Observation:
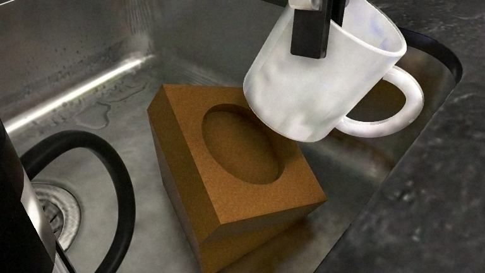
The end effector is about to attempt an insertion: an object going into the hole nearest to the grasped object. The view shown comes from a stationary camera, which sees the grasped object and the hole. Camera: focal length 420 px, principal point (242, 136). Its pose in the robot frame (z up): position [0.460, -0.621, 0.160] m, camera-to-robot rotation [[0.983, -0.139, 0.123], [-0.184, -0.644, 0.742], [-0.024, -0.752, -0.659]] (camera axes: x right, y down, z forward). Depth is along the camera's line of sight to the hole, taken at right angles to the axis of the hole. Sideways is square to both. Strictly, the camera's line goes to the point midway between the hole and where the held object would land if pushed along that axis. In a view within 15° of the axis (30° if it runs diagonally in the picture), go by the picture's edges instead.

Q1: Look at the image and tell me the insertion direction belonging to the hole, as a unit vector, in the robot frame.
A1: [-0.50, 0.20, -0.84]

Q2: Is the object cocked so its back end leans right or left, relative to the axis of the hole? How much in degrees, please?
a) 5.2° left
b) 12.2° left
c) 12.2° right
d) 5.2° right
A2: a

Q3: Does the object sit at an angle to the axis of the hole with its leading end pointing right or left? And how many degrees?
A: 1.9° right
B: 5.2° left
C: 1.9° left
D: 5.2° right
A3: D

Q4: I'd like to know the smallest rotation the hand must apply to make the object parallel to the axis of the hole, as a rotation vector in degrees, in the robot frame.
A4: [4, 4, -1]

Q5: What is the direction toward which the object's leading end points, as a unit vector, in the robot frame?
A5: [-0.45, 0.13, -0.88]

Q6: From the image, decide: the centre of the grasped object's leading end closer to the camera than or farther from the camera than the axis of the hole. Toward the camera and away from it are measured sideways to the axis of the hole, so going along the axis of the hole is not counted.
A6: Farther
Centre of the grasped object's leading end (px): (285, 106)
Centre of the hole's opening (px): (245, 141)
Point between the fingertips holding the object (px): (314, 51)
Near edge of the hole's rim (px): (221, 167)
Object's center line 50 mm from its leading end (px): (321, 57)
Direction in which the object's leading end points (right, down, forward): [-0.45, 0.64, 0.62]
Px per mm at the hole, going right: 1.3
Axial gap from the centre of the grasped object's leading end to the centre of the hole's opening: 37.7 mm
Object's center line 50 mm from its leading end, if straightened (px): (326, 62)
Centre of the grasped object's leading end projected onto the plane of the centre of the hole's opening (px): (259, 134)
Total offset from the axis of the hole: 19.6 mm
